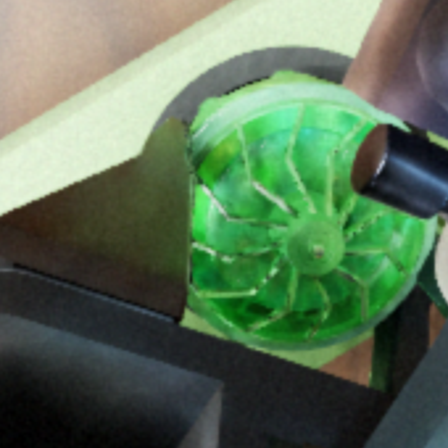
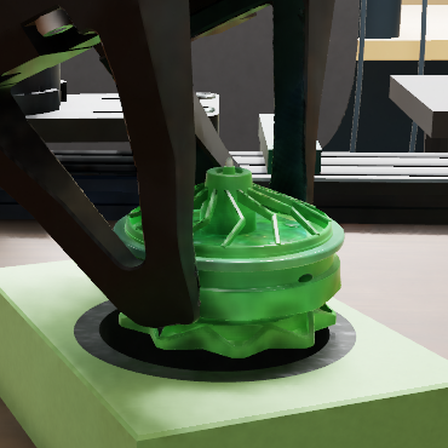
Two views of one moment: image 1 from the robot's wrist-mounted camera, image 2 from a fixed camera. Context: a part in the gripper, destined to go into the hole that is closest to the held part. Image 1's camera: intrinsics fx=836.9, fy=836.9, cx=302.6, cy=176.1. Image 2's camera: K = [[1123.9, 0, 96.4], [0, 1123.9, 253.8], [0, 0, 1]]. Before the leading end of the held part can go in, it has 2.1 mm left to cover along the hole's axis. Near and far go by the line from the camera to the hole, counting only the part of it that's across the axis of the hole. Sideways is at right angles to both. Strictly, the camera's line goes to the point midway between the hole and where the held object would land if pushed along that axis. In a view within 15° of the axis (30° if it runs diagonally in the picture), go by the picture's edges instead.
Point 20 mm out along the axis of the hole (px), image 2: [214, 244]
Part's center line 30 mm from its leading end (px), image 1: [311, 239]
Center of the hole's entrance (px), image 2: [213, 328]
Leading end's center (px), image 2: [225, 318]
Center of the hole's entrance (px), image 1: [289, 199]

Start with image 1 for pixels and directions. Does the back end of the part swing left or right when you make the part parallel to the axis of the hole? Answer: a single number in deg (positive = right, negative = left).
-1.1
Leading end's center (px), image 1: [284, 190]
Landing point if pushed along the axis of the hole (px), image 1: [283, 187]
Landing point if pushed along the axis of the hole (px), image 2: [225, 326]
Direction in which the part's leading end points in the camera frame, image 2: [0.01, 0.96, 0.30]
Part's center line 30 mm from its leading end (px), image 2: [228, 190]

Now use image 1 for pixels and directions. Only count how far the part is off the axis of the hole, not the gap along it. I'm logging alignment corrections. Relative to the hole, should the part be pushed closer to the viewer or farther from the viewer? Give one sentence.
It should be pushed farther from the viewer.

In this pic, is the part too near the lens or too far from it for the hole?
Too near
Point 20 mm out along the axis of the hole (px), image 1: [304, 231]

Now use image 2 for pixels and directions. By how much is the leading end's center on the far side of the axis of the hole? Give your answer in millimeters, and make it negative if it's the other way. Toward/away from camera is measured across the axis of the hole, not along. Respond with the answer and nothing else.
1.1

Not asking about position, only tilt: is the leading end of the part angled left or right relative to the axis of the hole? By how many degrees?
Left, 0.2°
